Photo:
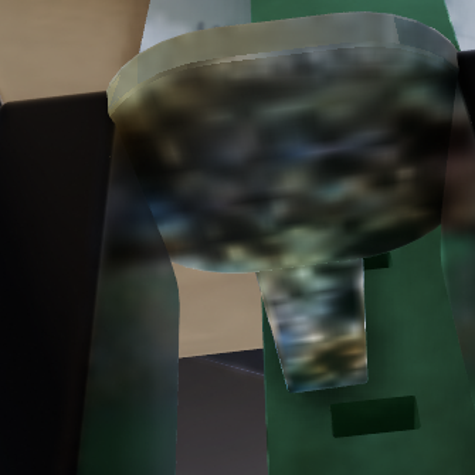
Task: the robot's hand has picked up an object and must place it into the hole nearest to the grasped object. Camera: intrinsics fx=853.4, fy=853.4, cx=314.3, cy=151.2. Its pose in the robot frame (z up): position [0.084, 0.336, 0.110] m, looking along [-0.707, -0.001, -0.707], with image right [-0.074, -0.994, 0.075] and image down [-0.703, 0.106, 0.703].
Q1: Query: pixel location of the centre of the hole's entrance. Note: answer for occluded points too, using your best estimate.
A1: [374, 416]
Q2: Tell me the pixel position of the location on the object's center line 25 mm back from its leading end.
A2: [312, 269]
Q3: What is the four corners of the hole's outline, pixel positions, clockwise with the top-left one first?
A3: [329, 404], [415, 395], [421, 428], [332, 438]
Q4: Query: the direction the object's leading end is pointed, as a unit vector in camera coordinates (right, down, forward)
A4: [0.06, 0.56, 0.83]
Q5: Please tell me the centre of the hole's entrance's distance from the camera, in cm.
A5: 9.6 cm
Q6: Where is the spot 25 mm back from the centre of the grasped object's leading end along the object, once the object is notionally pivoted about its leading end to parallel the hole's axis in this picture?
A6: [307, 223]
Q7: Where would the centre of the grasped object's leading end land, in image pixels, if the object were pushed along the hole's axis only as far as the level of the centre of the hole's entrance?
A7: [328, 392]
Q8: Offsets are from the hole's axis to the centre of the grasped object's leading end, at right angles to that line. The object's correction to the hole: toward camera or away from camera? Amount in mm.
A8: Toward camera, 3.2 mm.
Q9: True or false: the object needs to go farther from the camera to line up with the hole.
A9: False
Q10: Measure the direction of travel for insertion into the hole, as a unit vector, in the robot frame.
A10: [-1.00, 0.00, 0.00]
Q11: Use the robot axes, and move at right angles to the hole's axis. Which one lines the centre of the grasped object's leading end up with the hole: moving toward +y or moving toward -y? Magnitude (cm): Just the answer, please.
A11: 0.46 cm -y
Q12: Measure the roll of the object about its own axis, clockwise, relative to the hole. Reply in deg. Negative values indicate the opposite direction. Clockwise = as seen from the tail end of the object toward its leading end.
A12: -2
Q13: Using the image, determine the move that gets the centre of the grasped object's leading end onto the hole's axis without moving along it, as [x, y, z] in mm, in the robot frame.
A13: [0.0, -4.6, 3.4]
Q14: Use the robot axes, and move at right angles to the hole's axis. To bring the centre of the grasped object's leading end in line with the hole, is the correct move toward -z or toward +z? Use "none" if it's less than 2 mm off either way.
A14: +z
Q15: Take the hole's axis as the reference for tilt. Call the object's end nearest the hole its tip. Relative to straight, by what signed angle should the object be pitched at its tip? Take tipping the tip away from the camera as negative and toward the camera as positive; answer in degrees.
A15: +11°
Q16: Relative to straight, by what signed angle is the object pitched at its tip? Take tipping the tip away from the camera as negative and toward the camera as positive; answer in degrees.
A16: -11°
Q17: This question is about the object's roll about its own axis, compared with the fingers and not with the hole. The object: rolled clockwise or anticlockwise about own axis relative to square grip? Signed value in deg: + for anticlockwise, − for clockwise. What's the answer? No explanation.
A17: +1
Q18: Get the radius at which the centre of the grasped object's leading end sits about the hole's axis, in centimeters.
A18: 0.57
